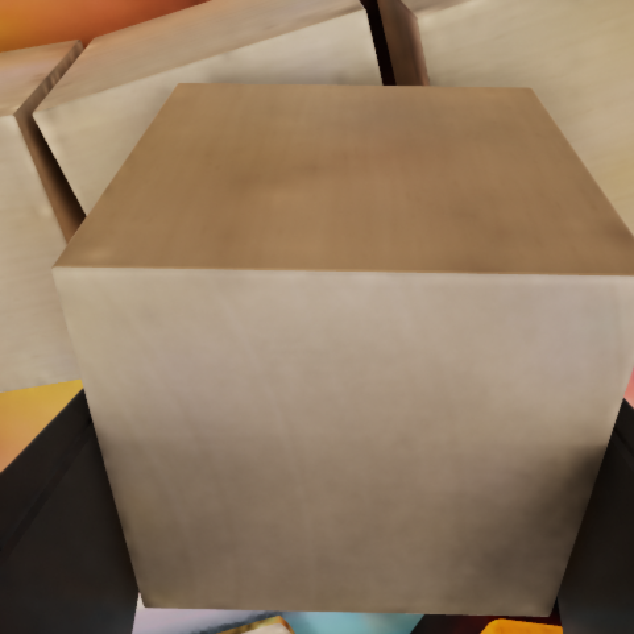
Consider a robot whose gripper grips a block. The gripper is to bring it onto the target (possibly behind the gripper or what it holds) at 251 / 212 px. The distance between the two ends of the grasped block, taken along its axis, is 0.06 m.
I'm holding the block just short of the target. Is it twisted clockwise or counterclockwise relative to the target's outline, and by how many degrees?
Clockwise, 16 degrees.
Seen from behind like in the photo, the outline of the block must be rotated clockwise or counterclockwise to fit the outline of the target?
counterclockwise
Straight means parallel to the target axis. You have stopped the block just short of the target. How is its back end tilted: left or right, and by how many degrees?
Left, 7°
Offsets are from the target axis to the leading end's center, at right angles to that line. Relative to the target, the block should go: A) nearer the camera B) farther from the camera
A
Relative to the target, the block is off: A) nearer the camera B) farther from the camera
B
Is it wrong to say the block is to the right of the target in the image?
No
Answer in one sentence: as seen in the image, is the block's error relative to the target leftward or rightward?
Its error is rightward.
